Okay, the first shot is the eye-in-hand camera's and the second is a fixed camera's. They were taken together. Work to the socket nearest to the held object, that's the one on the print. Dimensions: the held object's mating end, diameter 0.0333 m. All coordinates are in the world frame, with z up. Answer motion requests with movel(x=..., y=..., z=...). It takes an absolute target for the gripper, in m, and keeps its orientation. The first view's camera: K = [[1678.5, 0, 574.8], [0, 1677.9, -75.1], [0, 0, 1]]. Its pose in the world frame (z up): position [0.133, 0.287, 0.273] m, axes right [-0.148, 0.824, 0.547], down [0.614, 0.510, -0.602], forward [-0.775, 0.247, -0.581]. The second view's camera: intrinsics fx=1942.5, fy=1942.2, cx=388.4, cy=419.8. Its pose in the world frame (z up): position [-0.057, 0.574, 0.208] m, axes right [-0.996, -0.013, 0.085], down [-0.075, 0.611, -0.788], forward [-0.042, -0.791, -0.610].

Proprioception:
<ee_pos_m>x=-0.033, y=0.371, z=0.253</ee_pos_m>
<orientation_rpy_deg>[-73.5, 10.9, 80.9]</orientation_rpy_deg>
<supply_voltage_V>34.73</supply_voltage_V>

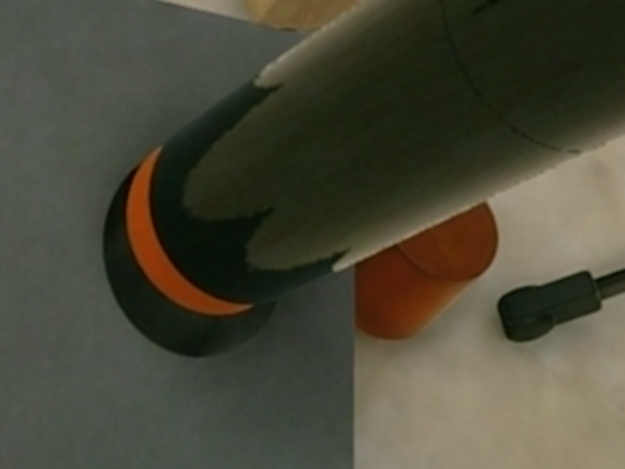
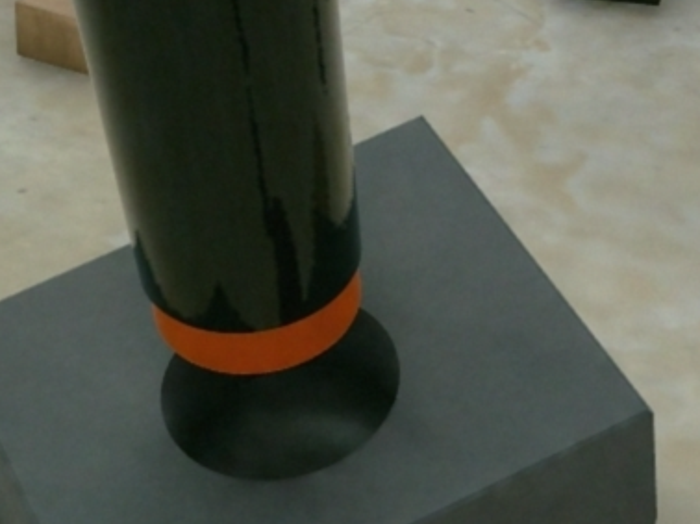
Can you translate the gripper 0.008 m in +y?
movel(x=-0.033, y=0.379, z=0.253)
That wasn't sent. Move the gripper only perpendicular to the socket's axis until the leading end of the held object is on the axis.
movel(x=-0.035, y=0.376, z=0.252)
